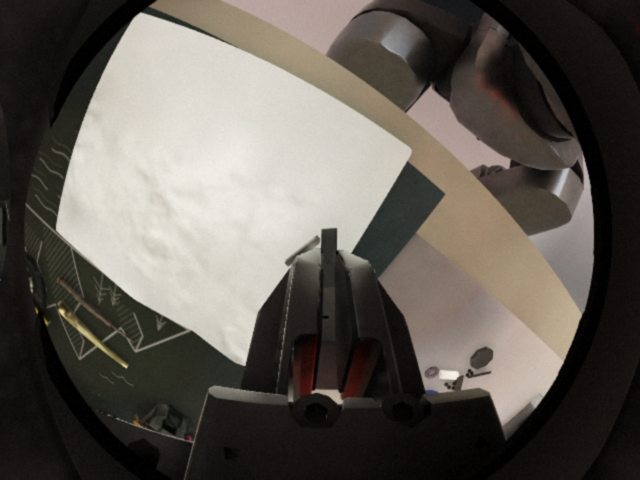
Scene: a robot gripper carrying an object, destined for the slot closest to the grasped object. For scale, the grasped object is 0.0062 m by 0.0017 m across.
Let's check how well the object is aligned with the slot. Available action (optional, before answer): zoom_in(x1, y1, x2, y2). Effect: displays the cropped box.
zoom_in(210, 180, 420, 390)
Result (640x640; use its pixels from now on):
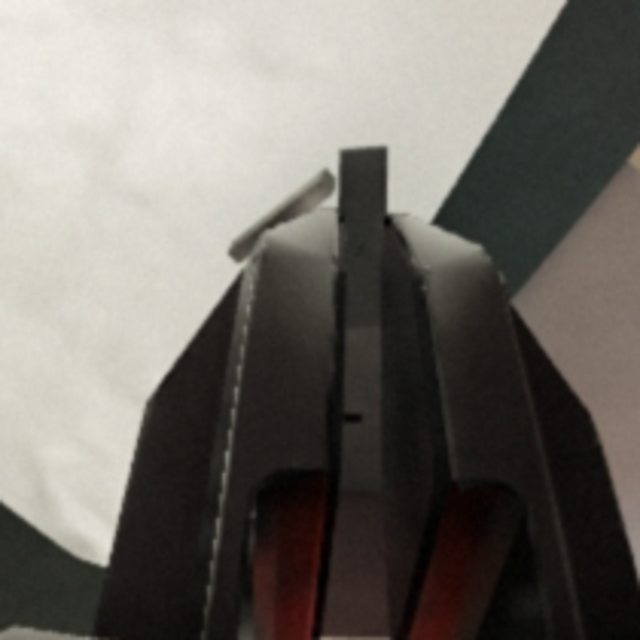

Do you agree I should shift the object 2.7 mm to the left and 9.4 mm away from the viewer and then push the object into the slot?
No. Swing the object's back end 5° toward the viewer, pivoting on its leading end. Roll it 7° clockwise, as seen from its back end. Then make that move, and slide it straight in.

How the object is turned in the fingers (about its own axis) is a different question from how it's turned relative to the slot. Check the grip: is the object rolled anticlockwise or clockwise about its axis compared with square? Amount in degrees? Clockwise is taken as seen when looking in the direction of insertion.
Can't tell exactly from this view: probably between 4° clockwise and 26° anticlockwise. I'd look again from closer, or from another side.
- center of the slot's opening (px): (338, 417)
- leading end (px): (360, 326)
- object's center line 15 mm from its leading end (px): (361, 214)
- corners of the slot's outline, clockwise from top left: (315, 412), (361, 413), (362, 423), (314, 422)
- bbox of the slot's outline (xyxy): [314, 412, 362, 423]
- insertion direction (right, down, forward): [-0.02, 0.95, 0.30]
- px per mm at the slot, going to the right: 6.7
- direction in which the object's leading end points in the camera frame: [0.01, 0.98, 0.21]
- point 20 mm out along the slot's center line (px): (341, 298)
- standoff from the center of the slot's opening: 20.5 mm
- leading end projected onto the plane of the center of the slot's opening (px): (356, 454)
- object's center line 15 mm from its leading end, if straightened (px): (364, 217)
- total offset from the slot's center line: 9.8 mm
